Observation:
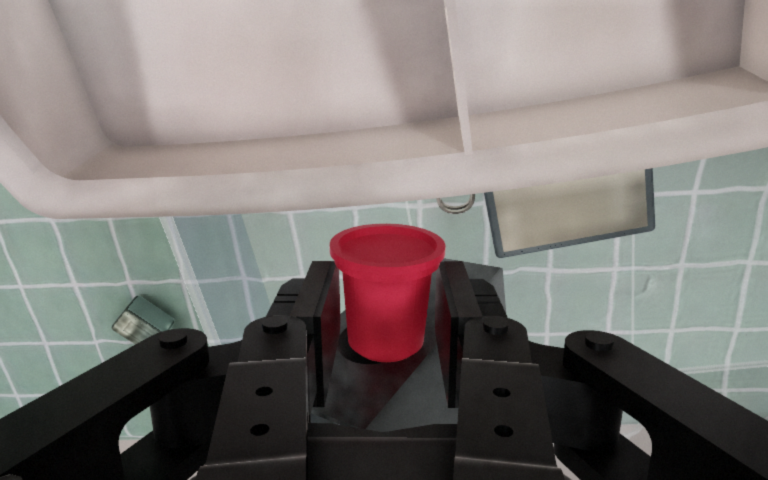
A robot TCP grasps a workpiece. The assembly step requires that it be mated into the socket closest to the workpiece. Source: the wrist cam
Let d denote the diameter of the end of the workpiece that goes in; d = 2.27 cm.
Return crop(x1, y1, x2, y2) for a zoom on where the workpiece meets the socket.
crop(240, 200, 500, 460)
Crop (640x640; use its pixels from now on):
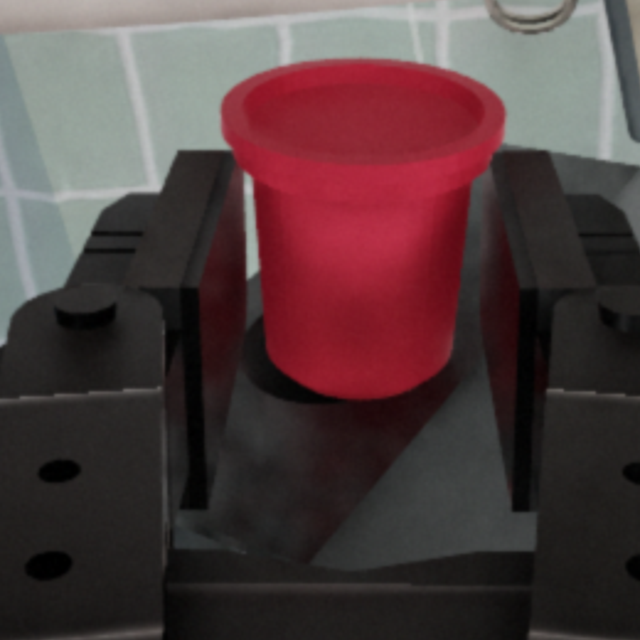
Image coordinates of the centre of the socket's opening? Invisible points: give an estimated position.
(340, 337)
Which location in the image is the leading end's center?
(358, 357)
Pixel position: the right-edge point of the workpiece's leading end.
(445, 353)
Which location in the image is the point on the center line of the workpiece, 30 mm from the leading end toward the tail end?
(363, 109)
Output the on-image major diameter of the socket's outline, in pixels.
205 px
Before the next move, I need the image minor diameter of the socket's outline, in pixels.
120 px
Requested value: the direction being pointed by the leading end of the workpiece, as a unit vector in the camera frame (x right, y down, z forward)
[-0.01, 0.93, 0.37]
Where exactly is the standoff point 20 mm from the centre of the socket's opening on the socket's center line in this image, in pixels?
(311, 191)
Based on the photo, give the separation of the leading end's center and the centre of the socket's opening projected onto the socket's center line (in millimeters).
2.0 mm
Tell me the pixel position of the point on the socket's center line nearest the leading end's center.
(337, 324)
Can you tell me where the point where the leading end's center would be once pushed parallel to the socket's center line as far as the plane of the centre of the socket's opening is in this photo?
(361, 371)
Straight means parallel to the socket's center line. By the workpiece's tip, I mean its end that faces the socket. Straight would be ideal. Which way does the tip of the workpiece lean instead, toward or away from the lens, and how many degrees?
Toward the lens, 4°
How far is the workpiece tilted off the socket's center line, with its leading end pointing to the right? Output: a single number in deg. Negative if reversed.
-10
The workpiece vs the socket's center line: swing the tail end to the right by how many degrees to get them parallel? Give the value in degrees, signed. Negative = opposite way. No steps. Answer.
-10
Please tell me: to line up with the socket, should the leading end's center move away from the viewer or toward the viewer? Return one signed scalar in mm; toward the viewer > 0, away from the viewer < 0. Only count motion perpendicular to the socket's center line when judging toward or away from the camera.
-7.2
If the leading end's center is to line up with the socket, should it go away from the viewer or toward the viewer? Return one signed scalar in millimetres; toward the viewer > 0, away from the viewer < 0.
-7.2
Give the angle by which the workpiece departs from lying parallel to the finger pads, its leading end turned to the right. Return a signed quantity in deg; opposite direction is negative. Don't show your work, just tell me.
-1
